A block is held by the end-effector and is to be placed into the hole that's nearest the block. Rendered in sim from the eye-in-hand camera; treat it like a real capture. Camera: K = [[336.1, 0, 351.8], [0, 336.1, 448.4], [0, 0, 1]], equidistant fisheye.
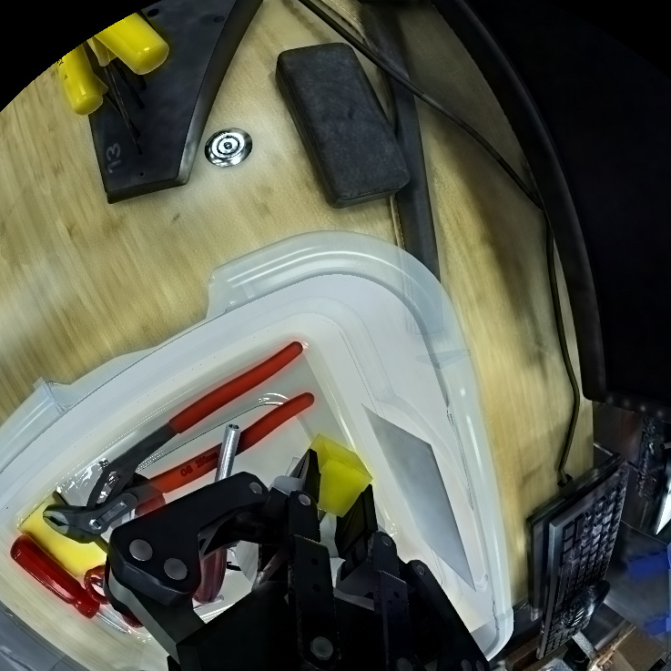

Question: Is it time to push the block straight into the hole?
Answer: Not yet. Tilt the block's back end 6° to the left and 3° nearer to the camera, pivoting on its leading end. Twist it 7° clockwise, as seen from its back end. Move the block 2 mm to the right and 7 mm further from the camera. Then guide it straight in.
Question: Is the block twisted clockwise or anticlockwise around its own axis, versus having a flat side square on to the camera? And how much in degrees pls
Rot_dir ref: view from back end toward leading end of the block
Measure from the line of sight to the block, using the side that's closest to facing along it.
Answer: anticlockwise, 29°
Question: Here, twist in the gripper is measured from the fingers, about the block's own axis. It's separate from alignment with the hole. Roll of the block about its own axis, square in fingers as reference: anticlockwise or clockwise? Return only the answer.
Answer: anticlockwise
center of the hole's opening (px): [308, 518]
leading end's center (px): [316, 495]
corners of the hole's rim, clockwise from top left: [285, 497], [327, 511], [333, 540], [286, 525]
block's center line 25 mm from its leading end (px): [345, 455]
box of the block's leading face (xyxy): [292, 472, 343, 518]
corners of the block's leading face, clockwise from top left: [292, 472], [330, 490], [343, 518], [299, 500]
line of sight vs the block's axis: 67°
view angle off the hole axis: 60°
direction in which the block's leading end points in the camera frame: [-0.57, 0.79, 0.22]
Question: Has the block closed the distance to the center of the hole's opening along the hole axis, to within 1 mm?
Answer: no
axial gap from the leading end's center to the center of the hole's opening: 18 mm
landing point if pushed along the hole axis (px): [301, 522]
